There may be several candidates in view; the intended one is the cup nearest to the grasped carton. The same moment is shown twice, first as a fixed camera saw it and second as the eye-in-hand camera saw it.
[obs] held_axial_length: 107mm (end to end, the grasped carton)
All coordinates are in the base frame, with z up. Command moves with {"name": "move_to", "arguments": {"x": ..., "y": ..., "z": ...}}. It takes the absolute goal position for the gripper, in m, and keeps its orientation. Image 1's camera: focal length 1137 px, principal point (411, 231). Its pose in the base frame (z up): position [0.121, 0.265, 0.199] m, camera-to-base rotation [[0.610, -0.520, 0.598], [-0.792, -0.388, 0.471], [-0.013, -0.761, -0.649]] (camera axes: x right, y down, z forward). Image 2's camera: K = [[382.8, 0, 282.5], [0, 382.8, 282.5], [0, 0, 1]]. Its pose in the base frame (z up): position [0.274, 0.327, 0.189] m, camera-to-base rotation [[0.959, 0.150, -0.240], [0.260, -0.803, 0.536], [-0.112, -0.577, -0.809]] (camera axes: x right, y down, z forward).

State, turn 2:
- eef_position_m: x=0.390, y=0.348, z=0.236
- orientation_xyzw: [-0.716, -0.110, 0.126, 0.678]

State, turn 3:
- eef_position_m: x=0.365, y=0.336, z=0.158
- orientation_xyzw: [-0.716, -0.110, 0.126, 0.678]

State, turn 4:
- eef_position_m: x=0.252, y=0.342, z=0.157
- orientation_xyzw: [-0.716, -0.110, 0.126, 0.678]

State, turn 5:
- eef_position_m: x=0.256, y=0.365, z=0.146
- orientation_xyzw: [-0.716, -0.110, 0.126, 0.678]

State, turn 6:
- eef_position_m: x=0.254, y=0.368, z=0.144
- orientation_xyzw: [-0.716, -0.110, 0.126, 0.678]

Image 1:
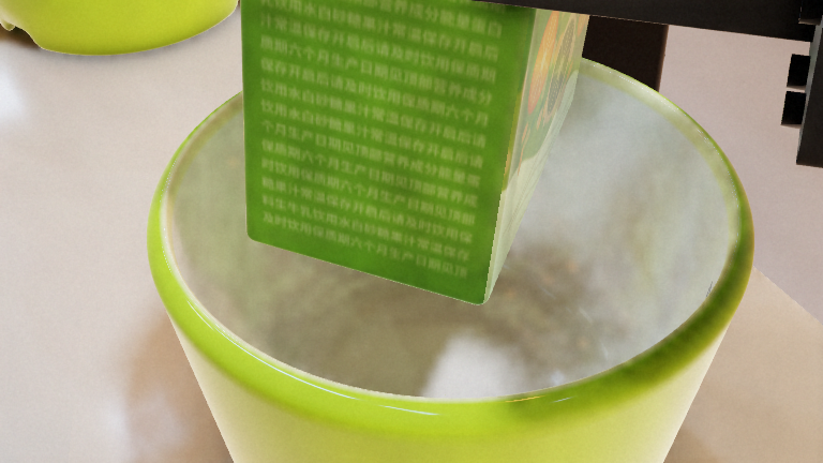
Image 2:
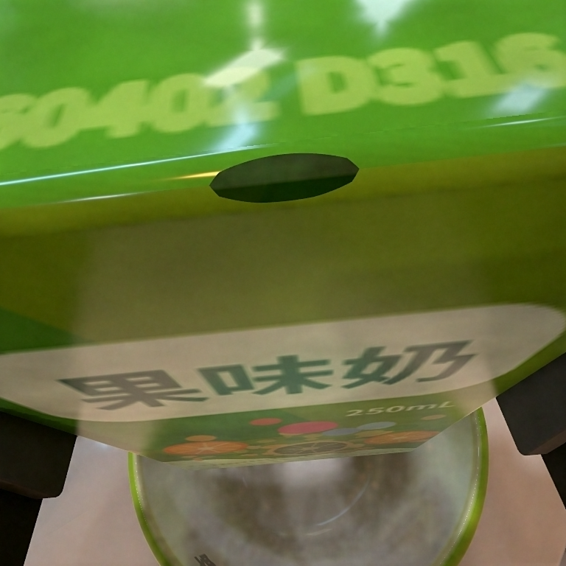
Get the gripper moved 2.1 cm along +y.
{"name": "move_to", "arguments": {"x": 0.254, "y": 0.389, "z": 0.144}}
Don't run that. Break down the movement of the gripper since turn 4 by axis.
x=0.002, y=0.026, z=-0.013
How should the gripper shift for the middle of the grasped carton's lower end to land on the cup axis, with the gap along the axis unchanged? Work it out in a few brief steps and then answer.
Now at x=0.254, y=0.368, z=0.144
Move by x=0.002, y=-0.004, z=0.000
x: 0.254 + 0.002 = 0.256
y: 0.368 - 0.004 = 0.364
z: 0.144 + 0.000 = 0.144
Answer: {"name": "move_to", "arguments": {"x": 0.256, "y": 0.364, "z": 0.144}}
